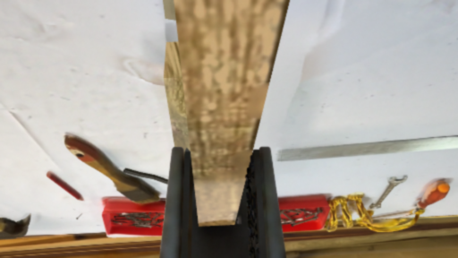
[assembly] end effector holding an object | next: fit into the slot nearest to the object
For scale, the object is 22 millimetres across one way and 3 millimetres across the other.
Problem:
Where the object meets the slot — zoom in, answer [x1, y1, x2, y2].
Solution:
[160, 150, 260, 250]
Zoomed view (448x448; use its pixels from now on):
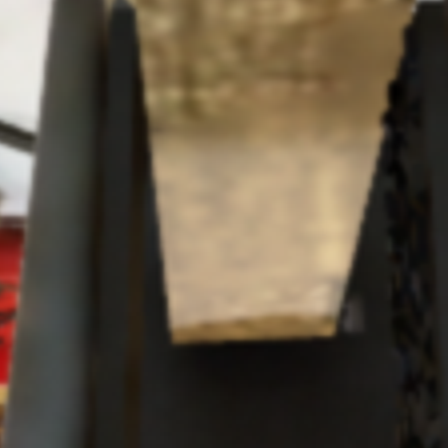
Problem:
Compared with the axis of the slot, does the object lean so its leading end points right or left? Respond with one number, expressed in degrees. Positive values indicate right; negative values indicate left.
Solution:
0
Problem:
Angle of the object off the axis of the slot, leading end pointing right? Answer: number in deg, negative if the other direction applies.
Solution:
0
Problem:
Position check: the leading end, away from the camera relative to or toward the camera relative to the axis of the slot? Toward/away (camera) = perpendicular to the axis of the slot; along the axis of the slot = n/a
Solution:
Toward
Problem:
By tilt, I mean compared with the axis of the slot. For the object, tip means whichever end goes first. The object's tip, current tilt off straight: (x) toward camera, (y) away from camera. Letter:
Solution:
y
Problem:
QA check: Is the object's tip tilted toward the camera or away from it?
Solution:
The tip is tilted 3° away from the camera.
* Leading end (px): (252, 328)
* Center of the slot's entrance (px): (265, 315)
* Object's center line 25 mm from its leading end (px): (256, 276)
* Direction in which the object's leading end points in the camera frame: [-0.05, 0.49, 0.87]
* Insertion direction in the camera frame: [-0.04, 0.54, 0.84]
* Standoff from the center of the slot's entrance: 2.2 mm
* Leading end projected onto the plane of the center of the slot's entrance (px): (252, 333)
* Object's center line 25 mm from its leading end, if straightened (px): (255, 264)
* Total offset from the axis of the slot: 3.1 mm
